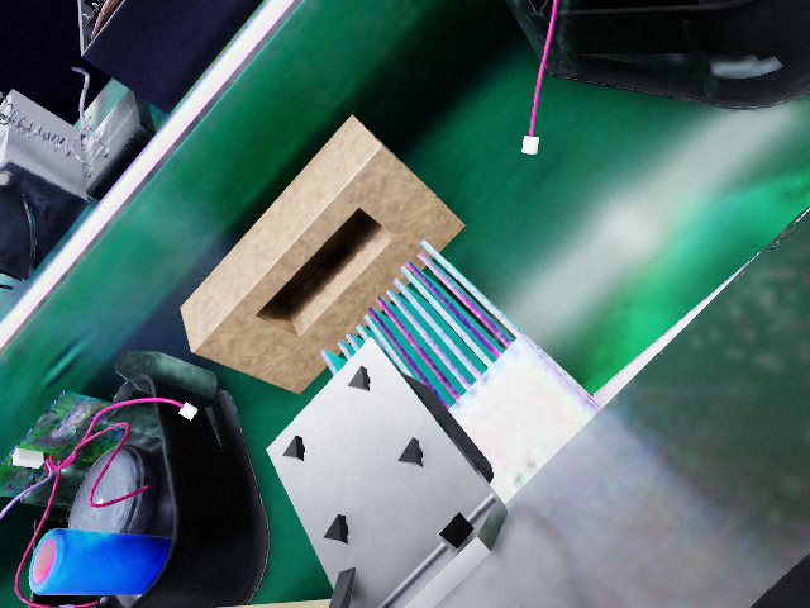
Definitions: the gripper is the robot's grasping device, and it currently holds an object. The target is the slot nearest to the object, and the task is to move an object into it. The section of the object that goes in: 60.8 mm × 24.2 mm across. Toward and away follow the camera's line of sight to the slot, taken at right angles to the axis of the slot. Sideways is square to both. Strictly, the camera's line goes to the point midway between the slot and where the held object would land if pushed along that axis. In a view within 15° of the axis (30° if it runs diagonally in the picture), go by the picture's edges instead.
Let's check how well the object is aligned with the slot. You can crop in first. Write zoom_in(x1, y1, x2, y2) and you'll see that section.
zoom_in(170, 130, 570, 530)
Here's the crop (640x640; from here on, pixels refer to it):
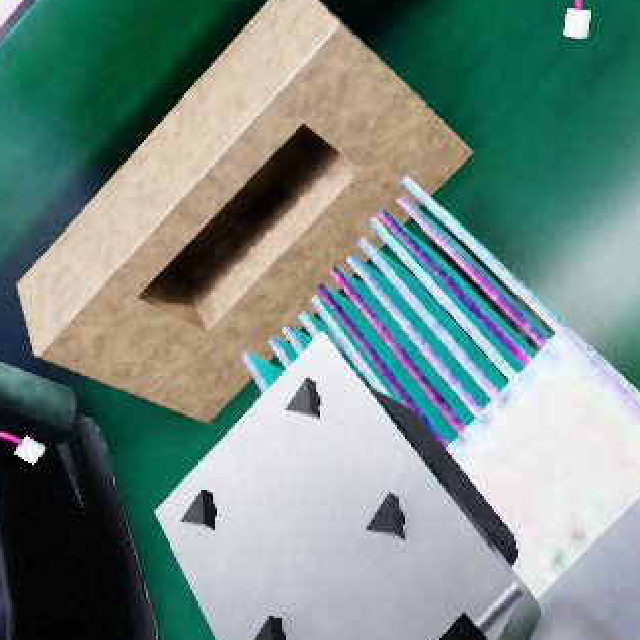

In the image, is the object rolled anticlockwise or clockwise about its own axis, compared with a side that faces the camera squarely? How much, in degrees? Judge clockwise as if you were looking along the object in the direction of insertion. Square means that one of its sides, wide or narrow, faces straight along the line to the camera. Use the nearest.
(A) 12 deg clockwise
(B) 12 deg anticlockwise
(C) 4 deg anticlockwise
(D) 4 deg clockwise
B

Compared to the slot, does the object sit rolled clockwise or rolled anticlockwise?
Clockwise

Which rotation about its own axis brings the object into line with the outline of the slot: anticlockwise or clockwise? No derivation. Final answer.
Anticlockwise

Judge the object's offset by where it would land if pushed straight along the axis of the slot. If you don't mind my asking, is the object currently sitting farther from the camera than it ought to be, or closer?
farther

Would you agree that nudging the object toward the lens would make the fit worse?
No

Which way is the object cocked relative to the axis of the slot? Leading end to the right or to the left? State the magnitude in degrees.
Left, 4 deg

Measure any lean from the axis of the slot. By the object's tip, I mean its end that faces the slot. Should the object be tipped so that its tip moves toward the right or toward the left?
Its tip should move toward the right.

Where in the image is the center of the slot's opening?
(250, 232)

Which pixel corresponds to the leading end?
(349, 284)

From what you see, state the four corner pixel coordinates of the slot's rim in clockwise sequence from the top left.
(300, 120), (362, 170), (207, 331), (136, 297)

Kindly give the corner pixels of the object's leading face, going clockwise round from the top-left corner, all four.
(404, 173), (454, 218), (299, 384), (238, 353)

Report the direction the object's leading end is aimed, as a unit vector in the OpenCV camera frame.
[-0.47, -0.56, 0.68]

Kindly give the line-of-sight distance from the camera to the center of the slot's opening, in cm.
24.1 cm

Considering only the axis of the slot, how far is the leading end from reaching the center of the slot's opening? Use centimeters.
2.2 cm

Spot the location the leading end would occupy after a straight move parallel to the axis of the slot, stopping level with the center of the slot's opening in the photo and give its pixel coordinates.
(316, 235)

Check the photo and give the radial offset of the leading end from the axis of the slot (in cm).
1.9 cm
